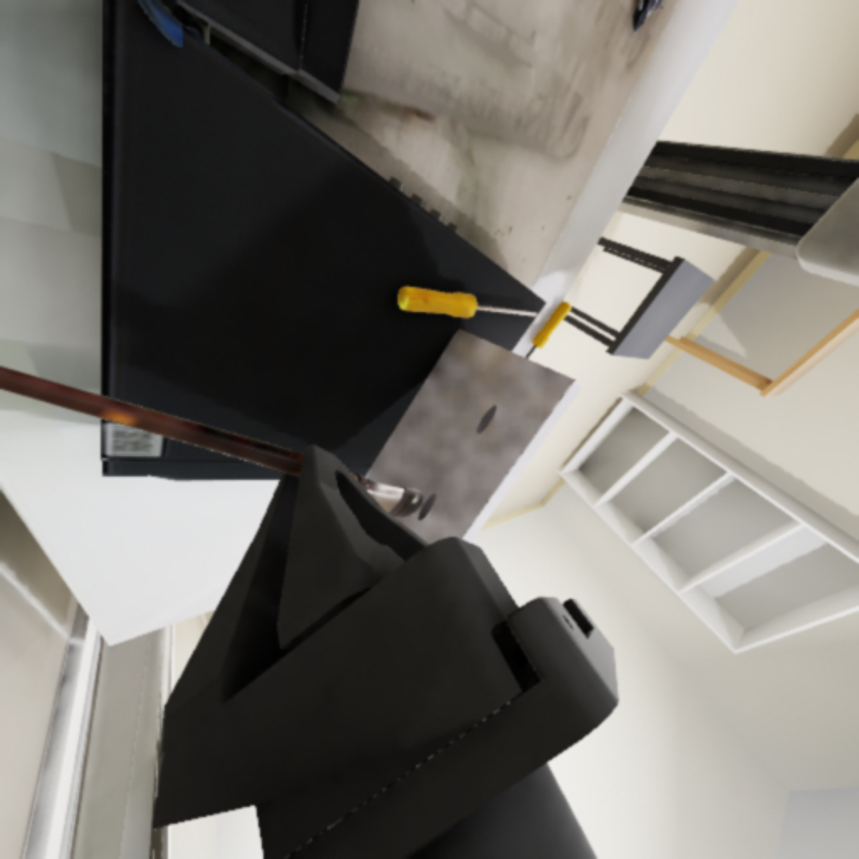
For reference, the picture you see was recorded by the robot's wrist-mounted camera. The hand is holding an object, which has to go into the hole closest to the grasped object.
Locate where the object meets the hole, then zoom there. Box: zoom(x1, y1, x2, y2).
zoom(310, 430, 480, 600)
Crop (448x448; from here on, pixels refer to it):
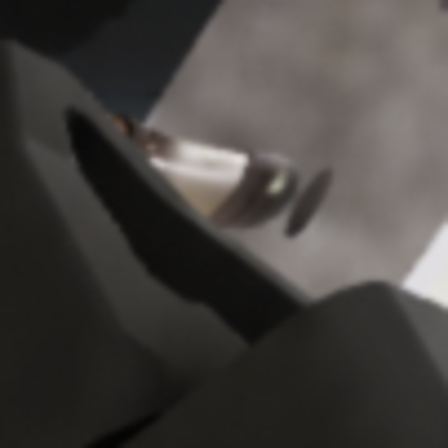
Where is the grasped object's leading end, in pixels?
(288, 204)
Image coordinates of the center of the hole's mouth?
(308, 203)
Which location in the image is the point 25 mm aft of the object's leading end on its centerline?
(237, 187)
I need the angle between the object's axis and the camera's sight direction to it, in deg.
28.9
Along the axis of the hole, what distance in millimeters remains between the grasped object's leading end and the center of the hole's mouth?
11 mm
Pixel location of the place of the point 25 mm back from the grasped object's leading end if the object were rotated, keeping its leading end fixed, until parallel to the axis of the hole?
(219, 198)
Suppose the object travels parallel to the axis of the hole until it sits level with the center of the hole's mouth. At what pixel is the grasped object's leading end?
(314, 206)
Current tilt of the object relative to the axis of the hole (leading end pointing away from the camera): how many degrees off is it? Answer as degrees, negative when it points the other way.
10.0
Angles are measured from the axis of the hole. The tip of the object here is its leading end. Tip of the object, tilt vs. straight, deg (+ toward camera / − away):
-10.0°
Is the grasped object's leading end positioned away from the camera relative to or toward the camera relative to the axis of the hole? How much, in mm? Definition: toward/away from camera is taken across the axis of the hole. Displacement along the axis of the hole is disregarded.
2 mm toward
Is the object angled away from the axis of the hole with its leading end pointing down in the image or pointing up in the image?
down
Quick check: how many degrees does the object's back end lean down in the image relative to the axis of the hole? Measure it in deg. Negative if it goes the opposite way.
-6.3
